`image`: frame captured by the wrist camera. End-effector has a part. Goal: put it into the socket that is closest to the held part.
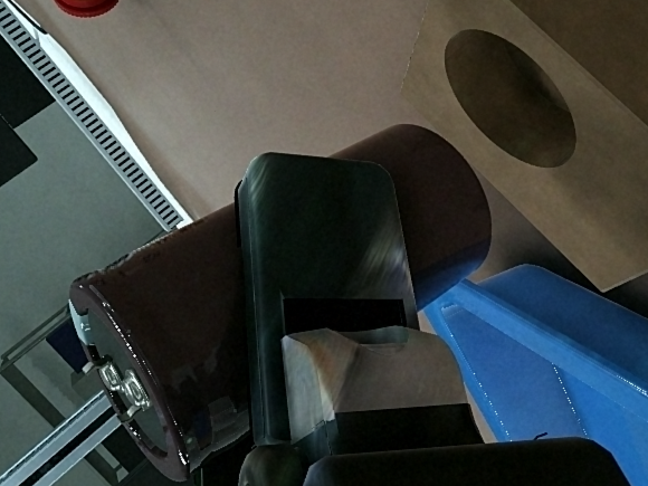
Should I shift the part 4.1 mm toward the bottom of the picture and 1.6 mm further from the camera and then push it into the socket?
No. That move goes the wrong way. Swing the part's tail end 9° toward the bottom of the picture and 18° further from the camera, pivoting on its leading end. Shift the part 4.1 mm toward the top of the picture and 1.6 mm further from the camera. Then slide it straight in.
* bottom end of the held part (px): (429,199)
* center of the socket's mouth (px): (506,101)
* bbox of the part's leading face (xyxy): [372, 121, 495, 273]
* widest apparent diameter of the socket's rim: 170 px
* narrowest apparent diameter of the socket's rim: 87 px
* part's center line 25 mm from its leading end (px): (324,262)
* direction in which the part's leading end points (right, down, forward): [0.72, -0.38, 0.58]
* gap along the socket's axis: 26.4 mm
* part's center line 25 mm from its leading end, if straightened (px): (327,291)
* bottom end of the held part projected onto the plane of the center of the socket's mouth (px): (523,113)
